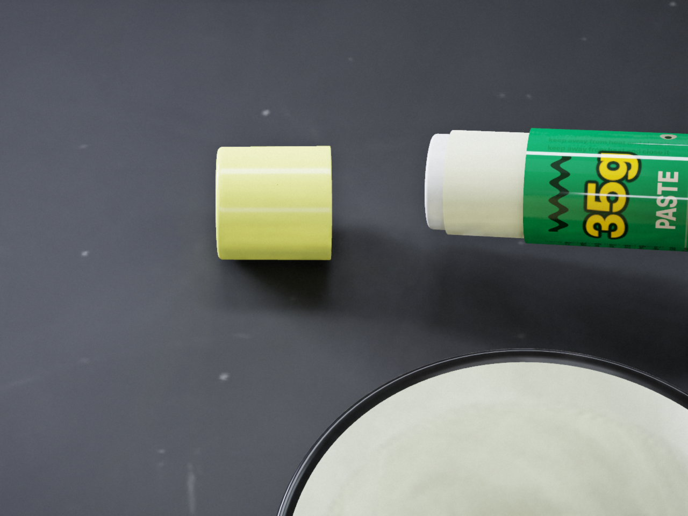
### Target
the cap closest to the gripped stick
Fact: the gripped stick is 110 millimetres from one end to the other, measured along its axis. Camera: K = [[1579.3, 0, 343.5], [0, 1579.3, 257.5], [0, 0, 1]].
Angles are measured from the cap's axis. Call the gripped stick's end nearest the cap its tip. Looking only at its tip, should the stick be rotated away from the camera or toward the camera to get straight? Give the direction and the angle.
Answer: Toward the camera, 14°
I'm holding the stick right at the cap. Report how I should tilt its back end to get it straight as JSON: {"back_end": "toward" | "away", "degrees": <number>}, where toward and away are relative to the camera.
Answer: {"back_end": "away", "degrees": 14}
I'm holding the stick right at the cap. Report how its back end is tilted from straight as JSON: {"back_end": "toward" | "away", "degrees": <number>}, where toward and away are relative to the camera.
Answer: {"back_end": "toward", "degrees": 14}
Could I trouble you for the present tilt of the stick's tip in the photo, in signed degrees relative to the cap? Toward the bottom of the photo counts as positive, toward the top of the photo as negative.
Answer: -3°
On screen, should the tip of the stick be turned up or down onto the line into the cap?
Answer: down
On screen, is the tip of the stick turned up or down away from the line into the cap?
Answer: up
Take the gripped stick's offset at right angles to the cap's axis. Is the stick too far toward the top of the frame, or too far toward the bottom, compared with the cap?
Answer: Too far toward the top
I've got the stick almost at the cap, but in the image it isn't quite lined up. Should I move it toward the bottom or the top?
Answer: bottom
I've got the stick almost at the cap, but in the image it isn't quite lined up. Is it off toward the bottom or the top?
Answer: top
